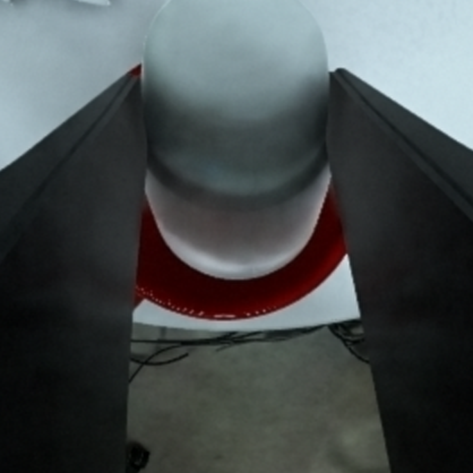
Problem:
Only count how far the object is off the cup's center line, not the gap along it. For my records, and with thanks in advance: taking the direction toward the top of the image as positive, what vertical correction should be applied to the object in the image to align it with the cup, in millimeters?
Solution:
-1 mm

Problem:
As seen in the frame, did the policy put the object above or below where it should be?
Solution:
Above

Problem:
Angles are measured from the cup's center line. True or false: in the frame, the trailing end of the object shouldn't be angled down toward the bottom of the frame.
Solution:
False

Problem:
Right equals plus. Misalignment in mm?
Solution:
4 mm

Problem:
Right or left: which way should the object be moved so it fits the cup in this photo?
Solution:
left
